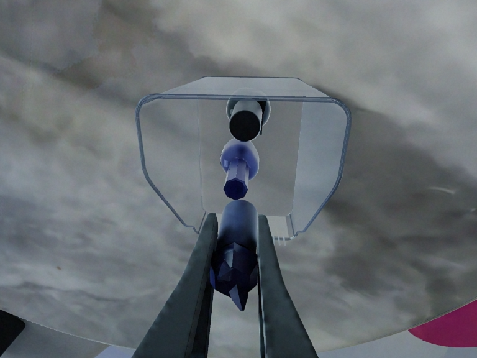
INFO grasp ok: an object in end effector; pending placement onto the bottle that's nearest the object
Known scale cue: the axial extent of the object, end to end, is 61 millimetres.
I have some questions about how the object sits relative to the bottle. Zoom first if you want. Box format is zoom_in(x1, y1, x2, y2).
zoom_in(170, 140, 310, 280)
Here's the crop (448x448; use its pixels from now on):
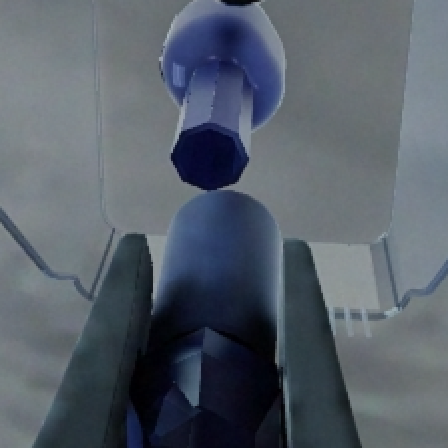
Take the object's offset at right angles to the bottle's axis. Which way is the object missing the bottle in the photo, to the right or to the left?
It's missing it to the right.
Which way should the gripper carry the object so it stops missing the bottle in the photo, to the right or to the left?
It should carry it to the left.
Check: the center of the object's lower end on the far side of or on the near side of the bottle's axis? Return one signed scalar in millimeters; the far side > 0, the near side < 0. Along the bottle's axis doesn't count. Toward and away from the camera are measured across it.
4.6
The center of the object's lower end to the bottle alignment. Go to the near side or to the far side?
near side
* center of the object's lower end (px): (224, 240)
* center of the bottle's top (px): (209, 157)
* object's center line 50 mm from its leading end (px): (202, 429)
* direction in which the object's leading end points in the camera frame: [0.06, -0.37, 0.93]
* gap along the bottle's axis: 23.5 mm
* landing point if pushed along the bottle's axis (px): (231, 181)
